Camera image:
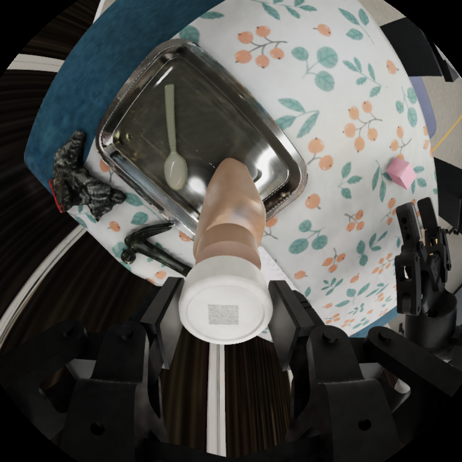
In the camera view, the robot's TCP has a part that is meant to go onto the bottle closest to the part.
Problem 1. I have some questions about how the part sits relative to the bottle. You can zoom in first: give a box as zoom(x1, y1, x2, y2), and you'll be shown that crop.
zoom(150, 200, 280, 330)
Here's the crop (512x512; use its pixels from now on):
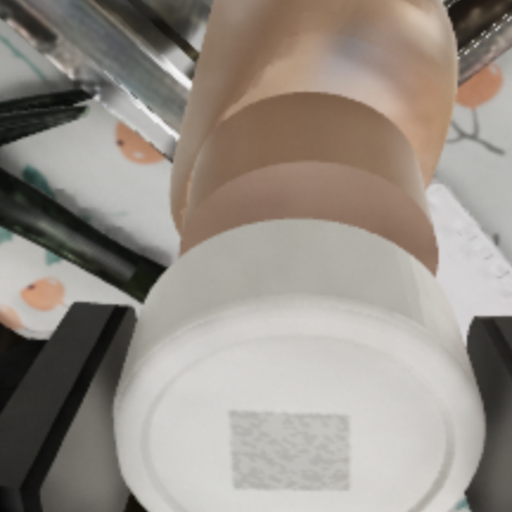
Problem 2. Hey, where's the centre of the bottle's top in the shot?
(309, 269)
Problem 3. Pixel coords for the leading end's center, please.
(297, 362)
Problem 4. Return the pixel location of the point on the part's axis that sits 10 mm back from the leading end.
(297, 413)
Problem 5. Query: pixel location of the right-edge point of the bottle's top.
(440, 266)
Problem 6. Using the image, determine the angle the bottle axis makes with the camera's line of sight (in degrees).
43
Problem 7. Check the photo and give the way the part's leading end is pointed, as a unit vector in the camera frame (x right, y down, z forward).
[-0.03, -0.32, 0.95]
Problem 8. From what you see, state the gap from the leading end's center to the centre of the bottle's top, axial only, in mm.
16
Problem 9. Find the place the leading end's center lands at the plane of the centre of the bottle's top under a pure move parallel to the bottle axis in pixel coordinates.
(296, 277)
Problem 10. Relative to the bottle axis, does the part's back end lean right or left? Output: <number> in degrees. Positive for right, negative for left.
0
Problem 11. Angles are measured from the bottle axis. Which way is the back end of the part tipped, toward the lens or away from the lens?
Toward the lens
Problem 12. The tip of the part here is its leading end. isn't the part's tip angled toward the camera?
no
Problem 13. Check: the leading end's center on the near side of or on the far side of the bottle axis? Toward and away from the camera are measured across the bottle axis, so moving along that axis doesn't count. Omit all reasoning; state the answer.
far side
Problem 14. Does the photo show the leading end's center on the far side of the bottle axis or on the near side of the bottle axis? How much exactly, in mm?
2 mm to the far side
